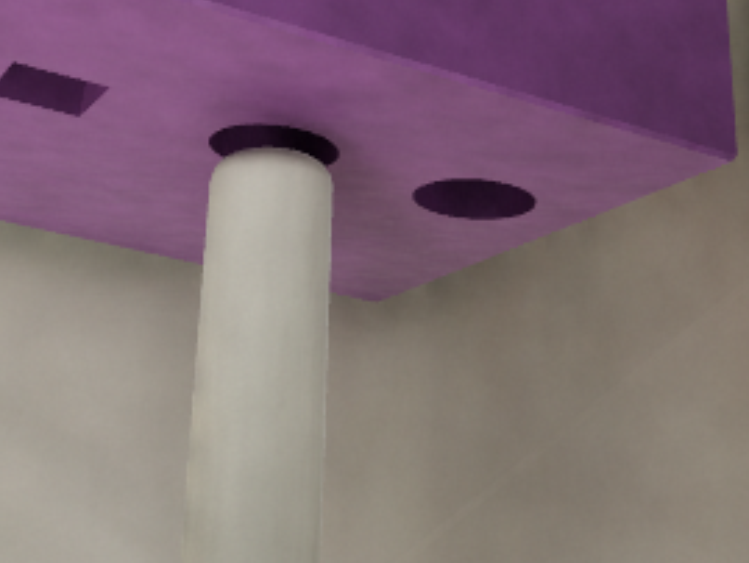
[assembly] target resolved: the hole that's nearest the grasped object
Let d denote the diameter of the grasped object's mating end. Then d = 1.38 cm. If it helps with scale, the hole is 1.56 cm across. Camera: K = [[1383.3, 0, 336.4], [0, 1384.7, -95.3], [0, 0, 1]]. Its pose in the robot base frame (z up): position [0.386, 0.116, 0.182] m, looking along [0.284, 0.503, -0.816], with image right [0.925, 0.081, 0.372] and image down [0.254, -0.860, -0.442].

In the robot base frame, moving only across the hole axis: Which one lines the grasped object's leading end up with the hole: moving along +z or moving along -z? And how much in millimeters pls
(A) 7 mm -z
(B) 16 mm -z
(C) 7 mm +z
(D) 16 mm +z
A

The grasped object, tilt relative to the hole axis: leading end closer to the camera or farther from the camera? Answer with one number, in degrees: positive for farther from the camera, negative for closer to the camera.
1

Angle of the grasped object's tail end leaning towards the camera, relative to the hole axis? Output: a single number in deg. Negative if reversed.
1

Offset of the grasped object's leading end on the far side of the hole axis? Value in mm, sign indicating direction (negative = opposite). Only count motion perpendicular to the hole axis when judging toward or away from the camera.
-8

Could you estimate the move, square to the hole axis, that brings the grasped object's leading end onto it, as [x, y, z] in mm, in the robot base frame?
[2.3, 0.0, -7.2]

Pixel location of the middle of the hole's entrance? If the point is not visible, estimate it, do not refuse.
[274, 148]

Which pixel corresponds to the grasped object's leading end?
[272, 161]

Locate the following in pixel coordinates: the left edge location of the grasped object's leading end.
[215, 158]

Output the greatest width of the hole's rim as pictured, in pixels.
130 px

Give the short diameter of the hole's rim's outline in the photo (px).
45 px

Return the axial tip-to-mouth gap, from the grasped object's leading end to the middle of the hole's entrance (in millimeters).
4 mm

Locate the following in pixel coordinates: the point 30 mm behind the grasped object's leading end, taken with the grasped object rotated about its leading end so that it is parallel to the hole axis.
[241, 441]

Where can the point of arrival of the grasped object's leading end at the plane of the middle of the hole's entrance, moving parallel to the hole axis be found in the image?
[276, 125]

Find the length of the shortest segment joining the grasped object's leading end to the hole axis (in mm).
8 mm
